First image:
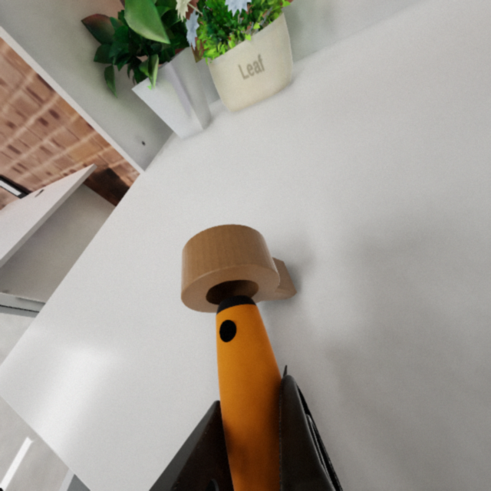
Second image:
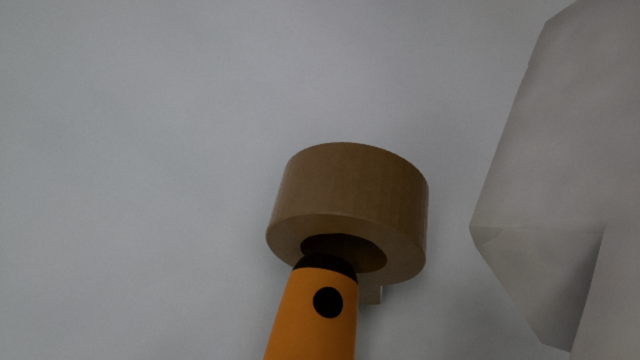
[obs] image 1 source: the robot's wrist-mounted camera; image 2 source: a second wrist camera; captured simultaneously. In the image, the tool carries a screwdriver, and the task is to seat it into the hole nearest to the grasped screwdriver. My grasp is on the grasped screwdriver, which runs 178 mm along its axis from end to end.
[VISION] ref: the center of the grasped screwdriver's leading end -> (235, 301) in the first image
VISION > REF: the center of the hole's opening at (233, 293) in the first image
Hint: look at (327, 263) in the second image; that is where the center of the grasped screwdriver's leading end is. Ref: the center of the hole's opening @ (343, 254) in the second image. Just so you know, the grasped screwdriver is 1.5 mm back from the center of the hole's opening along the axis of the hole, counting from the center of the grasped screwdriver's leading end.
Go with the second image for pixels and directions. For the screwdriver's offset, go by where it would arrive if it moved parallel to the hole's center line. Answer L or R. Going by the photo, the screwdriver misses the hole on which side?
L
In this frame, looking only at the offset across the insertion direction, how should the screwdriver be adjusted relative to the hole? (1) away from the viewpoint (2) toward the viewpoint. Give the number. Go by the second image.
2
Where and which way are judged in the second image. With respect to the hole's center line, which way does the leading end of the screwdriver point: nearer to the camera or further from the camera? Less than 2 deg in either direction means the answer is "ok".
ok
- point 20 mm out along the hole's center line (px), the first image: (240, 335)
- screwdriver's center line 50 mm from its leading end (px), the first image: (260, 432)
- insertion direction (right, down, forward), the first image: [-0.22, -0.75, 0.62]
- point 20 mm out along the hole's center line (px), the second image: (332, 318)
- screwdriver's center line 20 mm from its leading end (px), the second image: (315, 325)
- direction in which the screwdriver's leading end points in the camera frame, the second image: [0.19, -0.81, 0.55]
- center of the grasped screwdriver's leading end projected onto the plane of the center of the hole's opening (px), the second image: (328, 259)
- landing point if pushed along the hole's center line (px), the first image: (234, 299)
